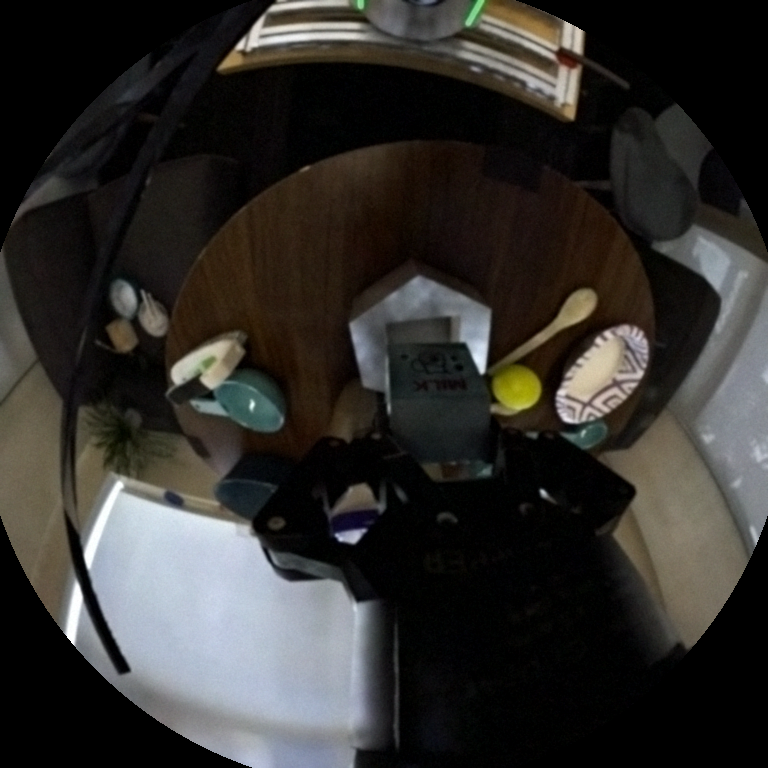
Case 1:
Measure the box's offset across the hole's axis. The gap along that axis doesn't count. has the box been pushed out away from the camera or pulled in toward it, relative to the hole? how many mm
pulled in toward the camera, 4.8 mm

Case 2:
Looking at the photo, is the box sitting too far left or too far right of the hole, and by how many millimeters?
Too far left, 4.1 mm

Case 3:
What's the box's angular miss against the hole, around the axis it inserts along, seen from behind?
7 degrees clockwise

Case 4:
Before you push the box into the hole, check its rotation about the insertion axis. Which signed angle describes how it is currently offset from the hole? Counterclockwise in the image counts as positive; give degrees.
-7°

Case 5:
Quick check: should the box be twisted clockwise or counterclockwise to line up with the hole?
counterclockwise
